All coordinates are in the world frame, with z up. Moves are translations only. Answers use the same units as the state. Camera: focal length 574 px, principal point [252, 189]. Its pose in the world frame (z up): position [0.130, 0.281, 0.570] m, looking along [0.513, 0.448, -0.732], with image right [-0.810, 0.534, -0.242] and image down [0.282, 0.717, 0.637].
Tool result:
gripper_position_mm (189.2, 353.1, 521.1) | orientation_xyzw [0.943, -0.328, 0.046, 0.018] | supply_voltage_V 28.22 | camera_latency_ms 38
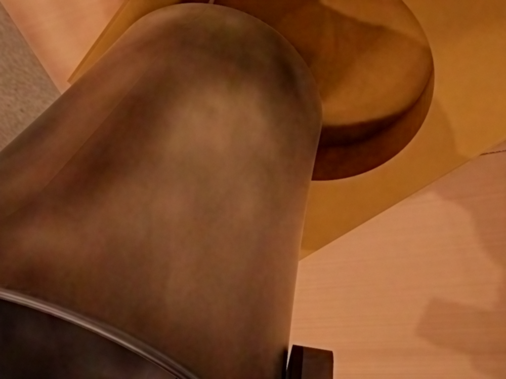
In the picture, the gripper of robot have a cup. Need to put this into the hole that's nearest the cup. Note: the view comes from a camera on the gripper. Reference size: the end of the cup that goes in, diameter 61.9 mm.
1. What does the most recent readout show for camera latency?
38 ms

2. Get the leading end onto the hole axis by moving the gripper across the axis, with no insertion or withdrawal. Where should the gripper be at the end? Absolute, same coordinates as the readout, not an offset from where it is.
(165.3, 360.6, 521.1)

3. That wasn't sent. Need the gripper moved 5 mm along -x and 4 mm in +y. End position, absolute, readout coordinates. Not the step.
(184.2, 357.1, 521.1)
